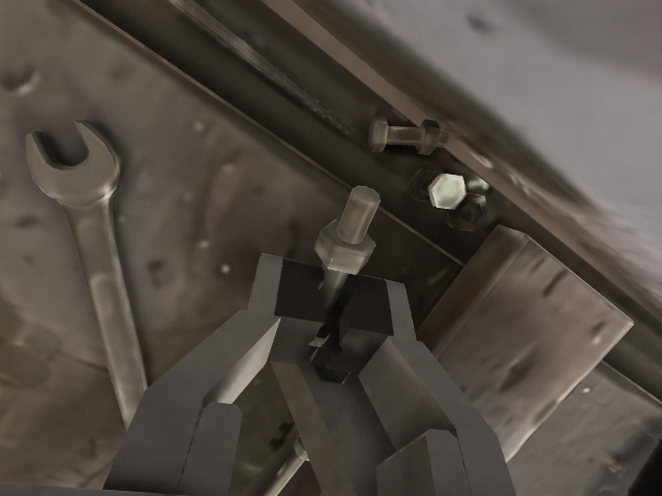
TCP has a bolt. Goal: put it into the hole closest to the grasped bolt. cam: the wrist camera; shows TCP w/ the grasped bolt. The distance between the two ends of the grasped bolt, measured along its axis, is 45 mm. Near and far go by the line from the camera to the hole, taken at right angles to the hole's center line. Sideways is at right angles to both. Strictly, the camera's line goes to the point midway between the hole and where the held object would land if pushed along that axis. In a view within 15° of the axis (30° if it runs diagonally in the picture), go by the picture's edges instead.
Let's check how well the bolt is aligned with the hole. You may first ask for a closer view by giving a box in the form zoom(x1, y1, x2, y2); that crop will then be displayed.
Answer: zoom(140, 190, 370, 420)
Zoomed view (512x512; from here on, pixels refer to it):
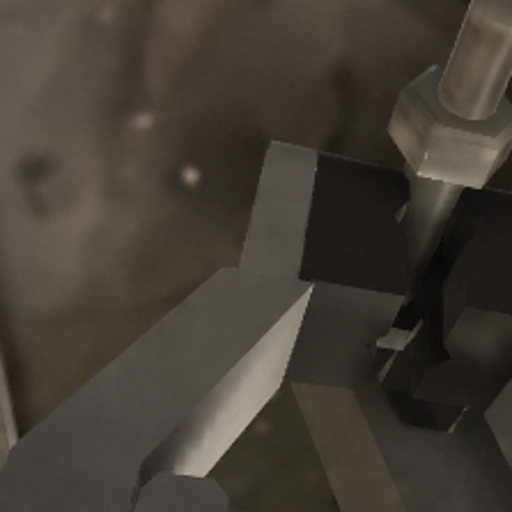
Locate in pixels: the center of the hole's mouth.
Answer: (427, 384)
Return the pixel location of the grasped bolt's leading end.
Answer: (377, 311)
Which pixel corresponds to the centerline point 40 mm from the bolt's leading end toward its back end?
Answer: (488, 47)
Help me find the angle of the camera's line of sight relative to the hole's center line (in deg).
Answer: 31 deg
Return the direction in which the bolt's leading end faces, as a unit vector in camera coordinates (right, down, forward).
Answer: [-0.29, 0.74, 0.61]
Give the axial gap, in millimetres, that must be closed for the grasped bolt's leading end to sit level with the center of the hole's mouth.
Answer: 7.1 mm
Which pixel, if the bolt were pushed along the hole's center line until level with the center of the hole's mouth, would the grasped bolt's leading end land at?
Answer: (364, 340)
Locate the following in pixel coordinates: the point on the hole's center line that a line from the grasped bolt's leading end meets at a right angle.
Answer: (444, 357)
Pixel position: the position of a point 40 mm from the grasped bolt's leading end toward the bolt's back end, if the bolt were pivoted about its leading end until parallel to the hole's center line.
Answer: (489, 68)
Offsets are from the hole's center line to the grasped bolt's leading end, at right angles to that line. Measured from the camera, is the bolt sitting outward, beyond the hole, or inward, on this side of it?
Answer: Outward
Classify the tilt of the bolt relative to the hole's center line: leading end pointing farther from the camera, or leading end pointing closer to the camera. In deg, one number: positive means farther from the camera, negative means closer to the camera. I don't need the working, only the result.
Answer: -4
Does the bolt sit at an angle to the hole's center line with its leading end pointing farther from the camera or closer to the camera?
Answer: Closer
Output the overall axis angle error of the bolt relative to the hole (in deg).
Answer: 4 deg
